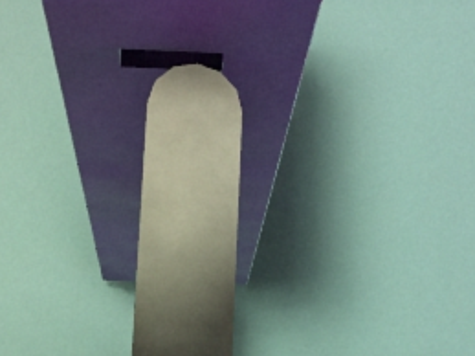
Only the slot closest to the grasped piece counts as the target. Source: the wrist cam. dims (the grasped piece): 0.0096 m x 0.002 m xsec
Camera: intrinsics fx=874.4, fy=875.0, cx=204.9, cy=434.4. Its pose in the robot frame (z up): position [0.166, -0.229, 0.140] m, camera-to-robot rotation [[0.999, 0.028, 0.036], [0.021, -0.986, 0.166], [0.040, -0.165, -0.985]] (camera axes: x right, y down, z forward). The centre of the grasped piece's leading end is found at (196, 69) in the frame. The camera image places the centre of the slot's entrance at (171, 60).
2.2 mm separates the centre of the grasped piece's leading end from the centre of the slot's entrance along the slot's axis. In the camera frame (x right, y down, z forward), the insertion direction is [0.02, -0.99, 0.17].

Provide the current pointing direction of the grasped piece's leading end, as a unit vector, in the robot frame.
[0.02, 1.00, -0.01]
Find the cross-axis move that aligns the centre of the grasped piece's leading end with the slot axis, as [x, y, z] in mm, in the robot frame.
[-2.6, 0.0, -2.0]
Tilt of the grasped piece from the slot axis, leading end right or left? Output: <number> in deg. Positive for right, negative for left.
1
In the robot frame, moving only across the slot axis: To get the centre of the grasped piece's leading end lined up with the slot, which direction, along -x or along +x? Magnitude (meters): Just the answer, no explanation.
-x, 0.0026 m
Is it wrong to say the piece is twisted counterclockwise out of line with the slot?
Yes
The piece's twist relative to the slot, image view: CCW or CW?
CW
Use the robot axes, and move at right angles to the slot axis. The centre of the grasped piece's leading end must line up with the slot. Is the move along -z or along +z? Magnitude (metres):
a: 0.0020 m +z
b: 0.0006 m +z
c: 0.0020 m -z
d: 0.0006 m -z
c
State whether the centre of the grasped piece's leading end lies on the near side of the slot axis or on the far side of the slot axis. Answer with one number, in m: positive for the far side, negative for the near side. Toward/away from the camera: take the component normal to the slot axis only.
-0.0020
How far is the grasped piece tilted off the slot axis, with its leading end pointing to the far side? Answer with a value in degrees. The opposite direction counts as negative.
1
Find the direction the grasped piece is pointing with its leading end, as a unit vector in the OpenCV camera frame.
[0.04, -0.98, 0.18]
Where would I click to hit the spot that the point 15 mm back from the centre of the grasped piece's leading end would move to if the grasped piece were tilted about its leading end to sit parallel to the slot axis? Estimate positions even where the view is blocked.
(192, 206)
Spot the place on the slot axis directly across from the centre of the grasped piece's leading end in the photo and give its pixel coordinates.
(170, 79)
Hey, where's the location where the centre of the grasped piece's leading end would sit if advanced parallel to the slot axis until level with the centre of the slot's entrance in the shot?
(196, 50)
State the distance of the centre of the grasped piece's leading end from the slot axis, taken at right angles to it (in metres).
0.0033 m
